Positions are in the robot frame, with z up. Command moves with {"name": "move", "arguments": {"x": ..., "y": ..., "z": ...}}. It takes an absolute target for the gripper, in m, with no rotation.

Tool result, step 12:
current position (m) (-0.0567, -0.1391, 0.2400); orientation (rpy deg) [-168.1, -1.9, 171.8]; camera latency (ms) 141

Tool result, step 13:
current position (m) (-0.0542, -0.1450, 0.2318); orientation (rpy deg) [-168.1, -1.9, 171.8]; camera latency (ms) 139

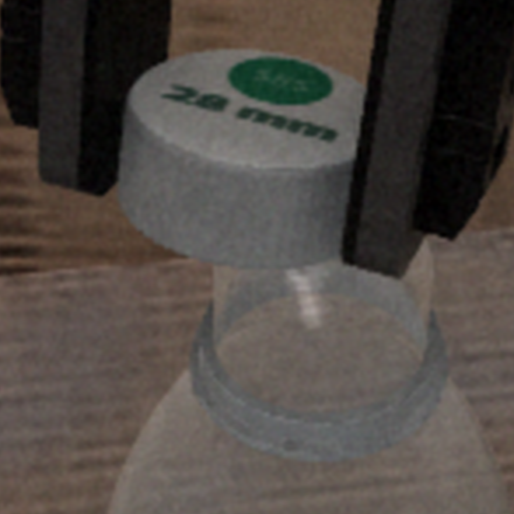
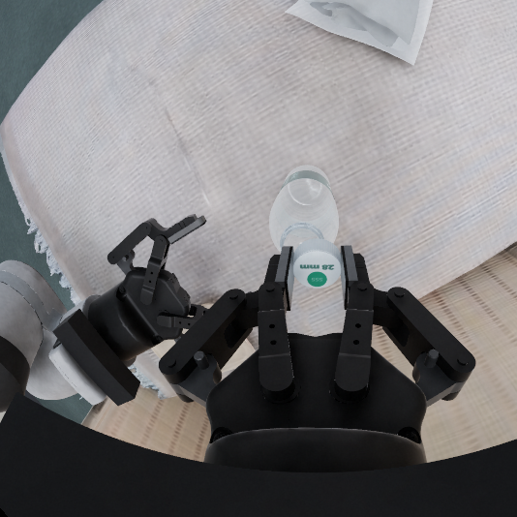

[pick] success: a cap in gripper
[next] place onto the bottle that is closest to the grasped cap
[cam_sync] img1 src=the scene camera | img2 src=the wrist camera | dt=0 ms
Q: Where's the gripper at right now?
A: (-0.0542, -0.1450, 0.2318)

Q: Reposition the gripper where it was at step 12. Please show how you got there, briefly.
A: Now at (-0.0542, -0.1450, 0.2318)
Move by (-0.0025, 0.0059, 0.0082)
x: -0.0542 - 0.0025 = -0.0567
y: -0.1450 + 0.0059 = -0.1391
z: 0.2318 + 0.0082 = 0.2400
Final answer: {"name": "move", "arguments": {"x": -0.0567, "y": -0.1391, "z": 0.2400}}

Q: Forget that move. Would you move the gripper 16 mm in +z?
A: {"name": "move", "arguments": {"x": -0.0542, "y": -0.1450, "z": 0.2478}}

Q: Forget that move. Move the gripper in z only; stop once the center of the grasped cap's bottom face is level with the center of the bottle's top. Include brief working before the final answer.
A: Now at (-0.0542, -0.1450, 0.2318)
Move by (0.0000, 0.0000, -0.0048)
x: -0.0542 + 0.0000 = -0.0542
y: -0.1450 + 0.0000 = -0.1450
z: 0.2318 - 0.0048 = 0.2270
Final answer: {"name": "move", "arguments": {"x": -0.0542, "y": -0.1450, "z": 0.2270}}
